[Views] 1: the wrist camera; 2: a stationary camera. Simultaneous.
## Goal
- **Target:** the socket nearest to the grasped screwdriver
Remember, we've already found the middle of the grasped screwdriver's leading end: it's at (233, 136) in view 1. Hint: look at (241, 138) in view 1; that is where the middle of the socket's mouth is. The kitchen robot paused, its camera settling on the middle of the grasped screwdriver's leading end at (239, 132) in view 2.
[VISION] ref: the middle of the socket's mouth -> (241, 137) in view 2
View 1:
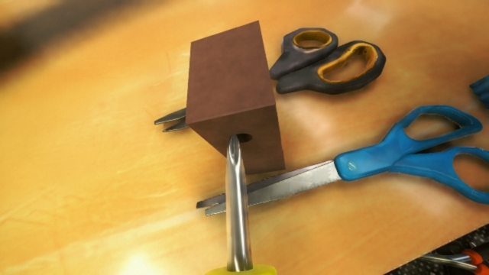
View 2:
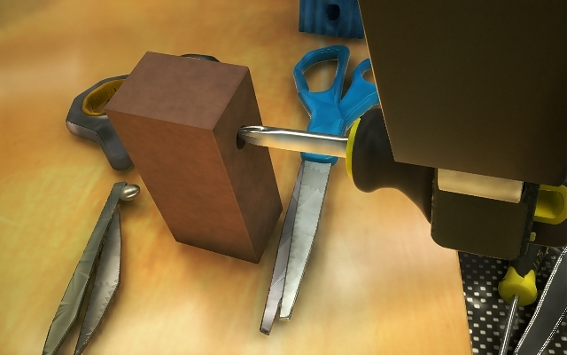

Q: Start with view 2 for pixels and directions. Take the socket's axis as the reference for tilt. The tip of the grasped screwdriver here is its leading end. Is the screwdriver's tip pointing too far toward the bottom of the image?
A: Yes

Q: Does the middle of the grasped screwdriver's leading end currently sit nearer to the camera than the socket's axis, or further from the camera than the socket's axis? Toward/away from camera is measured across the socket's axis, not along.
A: Nearer

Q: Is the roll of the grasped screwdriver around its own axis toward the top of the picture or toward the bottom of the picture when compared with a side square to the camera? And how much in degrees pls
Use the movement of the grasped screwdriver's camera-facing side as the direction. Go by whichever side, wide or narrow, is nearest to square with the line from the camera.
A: 34.7° down

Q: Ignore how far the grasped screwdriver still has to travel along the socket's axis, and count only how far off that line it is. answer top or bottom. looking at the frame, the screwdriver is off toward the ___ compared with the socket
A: top

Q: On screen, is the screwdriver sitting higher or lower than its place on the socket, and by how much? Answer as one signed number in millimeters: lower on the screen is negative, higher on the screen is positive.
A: +1.4 mm

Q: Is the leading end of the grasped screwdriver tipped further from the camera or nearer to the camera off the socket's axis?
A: Further

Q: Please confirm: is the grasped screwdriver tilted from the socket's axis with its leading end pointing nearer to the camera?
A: No
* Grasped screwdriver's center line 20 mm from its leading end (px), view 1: (236, 196)
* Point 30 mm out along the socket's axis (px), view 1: (250, 230)
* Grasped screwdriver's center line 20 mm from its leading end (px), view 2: (299, 141)
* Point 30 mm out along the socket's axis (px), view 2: (332, 155)
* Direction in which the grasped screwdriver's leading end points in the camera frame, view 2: [-0.91, -0.16, 0.38]
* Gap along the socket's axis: 0.9 mm
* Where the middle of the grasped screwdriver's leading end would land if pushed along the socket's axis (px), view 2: (236, 132)
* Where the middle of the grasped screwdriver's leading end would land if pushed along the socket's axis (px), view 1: (233, 134)
